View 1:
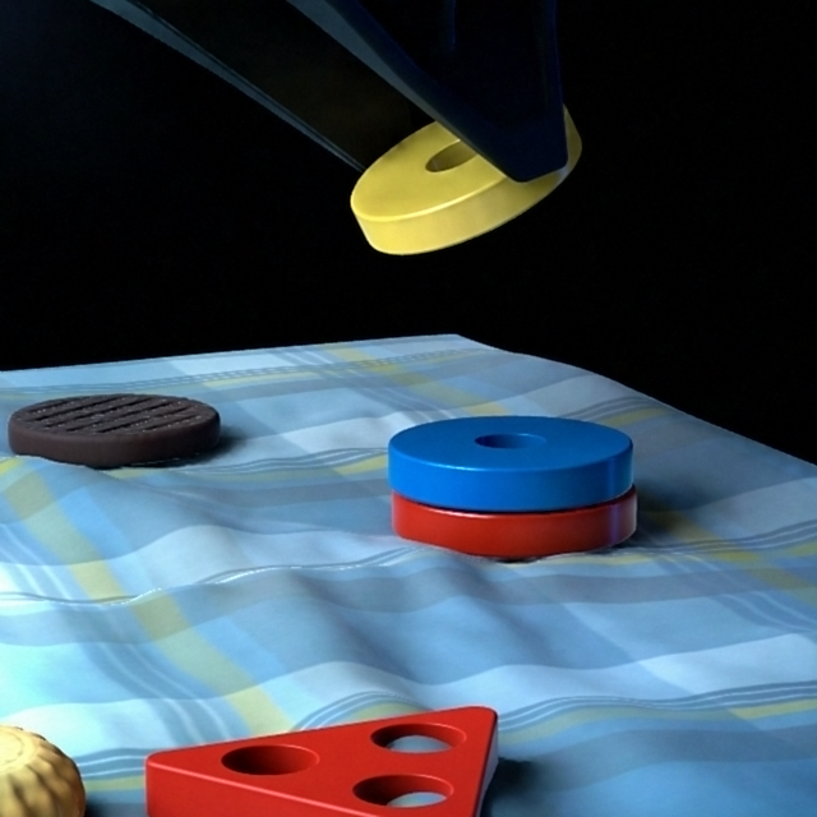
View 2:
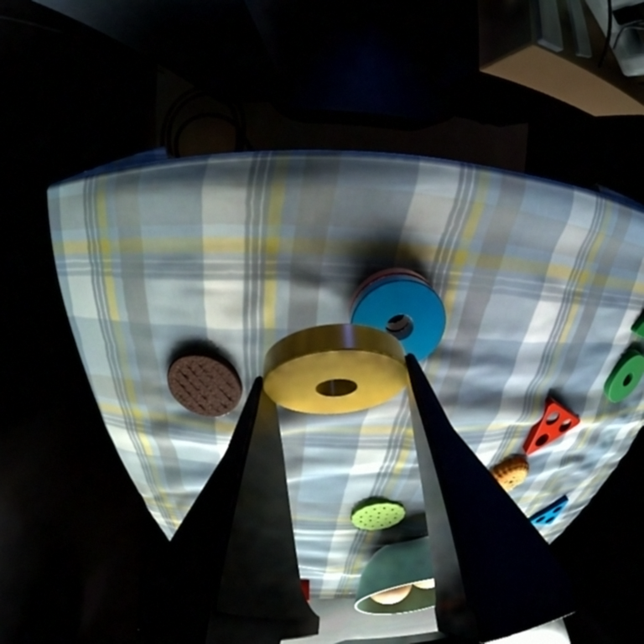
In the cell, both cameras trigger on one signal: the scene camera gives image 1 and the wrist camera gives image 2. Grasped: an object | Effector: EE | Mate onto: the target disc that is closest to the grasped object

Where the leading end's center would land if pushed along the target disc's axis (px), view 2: [330, 311]
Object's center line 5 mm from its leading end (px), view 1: [464, 169]
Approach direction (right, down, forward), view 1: [0.01, 0.98, 0.21]
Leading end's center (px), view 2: [334, 364]
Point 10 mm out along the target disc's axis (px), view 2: [404, 338]
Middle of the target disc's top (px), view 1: [510, 440]
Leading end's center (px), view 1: [474, 191]
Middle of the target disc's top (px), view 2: [399, 327]
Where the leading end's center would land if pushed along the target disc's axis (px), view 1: [475, 404]
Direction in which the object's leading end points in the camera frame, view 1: [0.42, 0.81, 0.41]
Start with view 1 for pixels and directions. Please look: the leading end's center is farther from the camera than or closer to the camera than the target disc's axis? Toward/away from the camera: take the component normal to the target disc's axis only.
Farther
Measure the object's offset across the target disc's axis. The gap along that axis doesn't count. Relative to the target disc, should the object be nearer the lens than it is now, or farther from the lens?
Nearer
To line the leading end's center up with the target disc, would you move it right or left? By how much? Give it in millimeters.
6.6 mm right
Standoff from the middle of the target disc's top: 41.7 mm
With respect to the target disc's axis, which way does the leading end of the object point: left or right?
Right
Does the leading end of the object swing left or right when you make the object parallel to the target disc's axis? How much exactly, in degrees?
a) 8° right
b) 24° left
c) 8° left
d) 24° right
b
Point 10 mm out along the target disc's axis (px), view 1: [510, 387]
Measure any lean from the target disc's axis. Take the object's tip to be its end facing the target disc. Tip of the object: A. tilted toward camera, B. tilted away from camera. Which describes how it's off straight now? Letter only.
B
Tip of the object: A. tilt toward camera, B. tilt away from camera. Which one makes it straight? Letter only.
A
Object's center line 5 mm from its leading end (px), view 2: [335, 378]
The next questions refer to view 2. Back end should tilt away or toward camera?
toward
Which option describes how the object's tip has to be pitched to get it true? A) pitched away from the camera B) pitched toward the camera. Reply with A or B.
A
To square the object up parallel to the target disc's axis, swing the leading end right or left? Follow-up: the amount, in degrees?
7° left
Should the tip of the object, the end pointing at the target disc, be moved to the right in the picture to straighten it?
No
